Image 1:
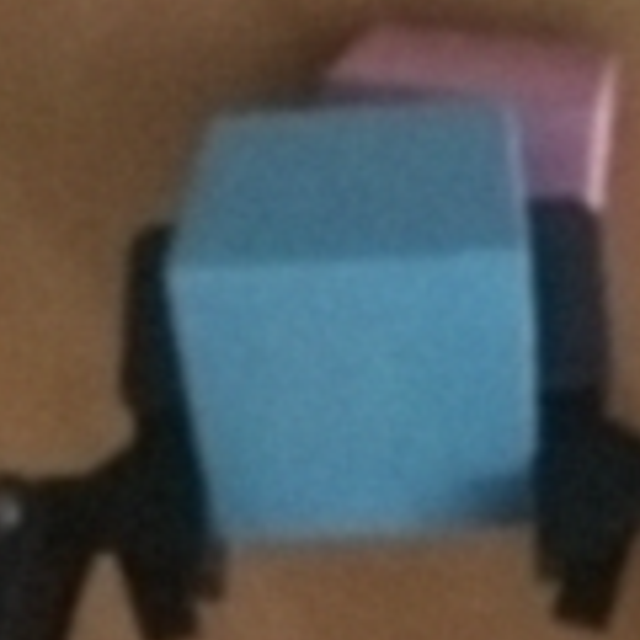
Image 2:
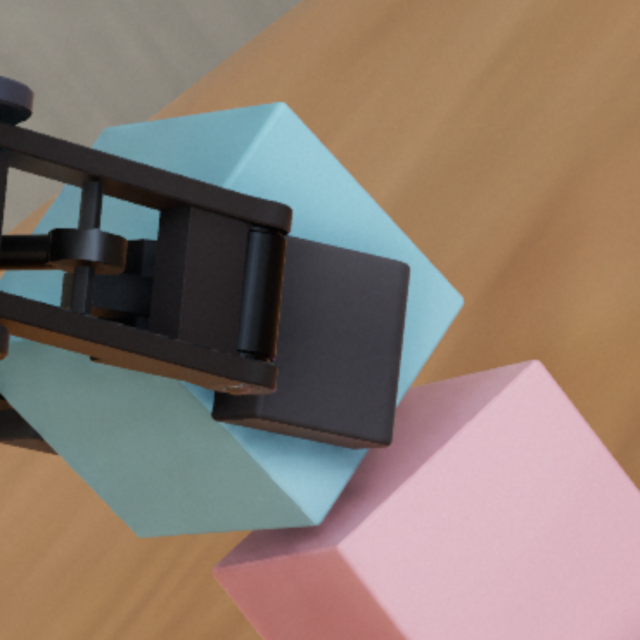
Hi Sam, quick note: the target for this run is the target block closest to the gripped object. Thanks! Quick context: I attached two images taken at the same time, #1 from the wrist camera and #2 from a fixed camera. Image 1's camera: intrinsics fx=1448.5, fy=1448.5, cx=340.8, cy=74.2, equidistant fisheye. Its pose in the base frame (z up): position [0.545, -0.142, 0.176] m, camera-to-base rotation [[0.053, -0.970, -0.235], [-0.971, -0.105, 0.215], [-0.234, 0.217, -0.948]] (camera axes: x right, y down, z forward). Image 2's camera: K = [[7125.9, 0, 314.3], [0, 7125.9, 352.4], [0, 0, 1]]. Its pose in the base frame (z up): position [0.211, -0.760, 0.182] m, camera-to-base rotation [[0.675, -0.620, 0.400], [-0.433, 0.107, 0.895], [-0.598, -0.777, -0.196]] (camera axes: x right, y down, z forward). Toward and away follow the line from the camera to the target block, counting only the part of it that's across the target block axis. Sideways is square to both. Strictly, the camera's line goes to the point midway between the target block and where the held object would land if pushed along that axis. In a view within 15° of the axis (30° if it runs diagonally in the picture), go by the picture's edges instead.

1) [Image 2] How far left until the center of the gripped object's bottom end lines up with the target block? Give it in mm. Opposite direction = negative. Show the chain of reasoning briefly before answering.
Leading end at (303, 421), target block at (371, 464)
Gap along the axis ≈ 6.4 mm
Pushed straight on, it lands at (340, 470)
Its miss has a component of 28.0 px left
Scale that way ≈ 9.93 px/mm
Offset = 28.0 / 9.93 = 2.8 mm
So: -2.8
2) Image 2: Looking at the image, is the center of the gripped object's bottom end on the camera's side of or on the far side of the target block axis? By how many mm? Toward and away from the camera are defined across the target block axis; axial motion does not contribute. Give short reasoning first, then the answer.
Image 2: leading end at (303, 421), target block at (371, 464)
Image 1: leading end at (371, 236), target block at (447, 225)
Let g be the gap along the axis, d the offset away from image 2's camera, and s the offset to the right in image 2
s ≈ -2.8 mm
In image 2 it looks 7.6 mm out along the axis: 0.98 g + 0.21 d = 7.6
In image 1 it looks -6.5 mm across the axis (right is positive): -1.0 d + 0.04 s = -6.5
Solving: g = 6.4 mm, d = 6.4 mm
So: 6.4 mm to the far side
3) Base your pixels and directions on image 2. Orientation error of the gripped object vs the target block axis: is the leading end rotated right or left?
Right
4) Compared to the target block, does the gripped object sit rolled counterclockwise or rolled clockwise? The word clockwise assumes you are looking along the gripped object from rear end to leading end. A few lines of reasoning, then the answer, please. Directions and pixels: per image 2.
Across its leading end, its midline runs from (228, 535) to (376, 310)
Matched to the target block, that would run from (217, 535) to (386, 310)
So it's rolled about 7° counterclockwise
So: Counterclockwise
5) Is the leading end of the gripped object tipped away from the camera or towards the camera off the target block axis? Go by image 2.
Away
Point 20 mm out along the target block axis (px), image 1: (413, 291)
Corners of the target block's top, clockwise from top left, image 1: (317, 73), (602, 104), (573, 370), (304, 333)
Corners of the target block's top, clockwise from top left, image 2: (204, 571), (404, 386), (541, 354), (335, 547)
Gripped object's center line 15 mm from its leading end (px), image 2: (210, 323)
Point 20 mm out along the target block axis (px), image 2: (251, 309)
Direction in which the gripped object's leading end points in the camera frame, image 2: [0.62, 0.66, 0.43]
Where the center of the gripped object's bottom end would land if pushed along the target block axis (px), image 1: (384, 217)
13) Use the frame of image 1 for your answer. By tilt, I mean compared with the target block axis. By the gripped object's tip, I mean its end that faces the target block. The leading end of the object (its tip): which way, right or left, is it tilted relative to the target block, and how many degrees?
Left, 14°
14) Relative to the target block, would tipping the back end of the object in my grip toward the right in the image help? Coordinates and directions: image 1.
No
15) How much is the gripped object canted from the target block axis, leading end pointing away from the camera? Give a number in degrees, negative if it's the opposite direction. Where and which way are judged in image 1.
-5
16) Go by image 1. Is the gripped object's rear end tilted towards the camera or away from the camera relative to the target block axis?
Away
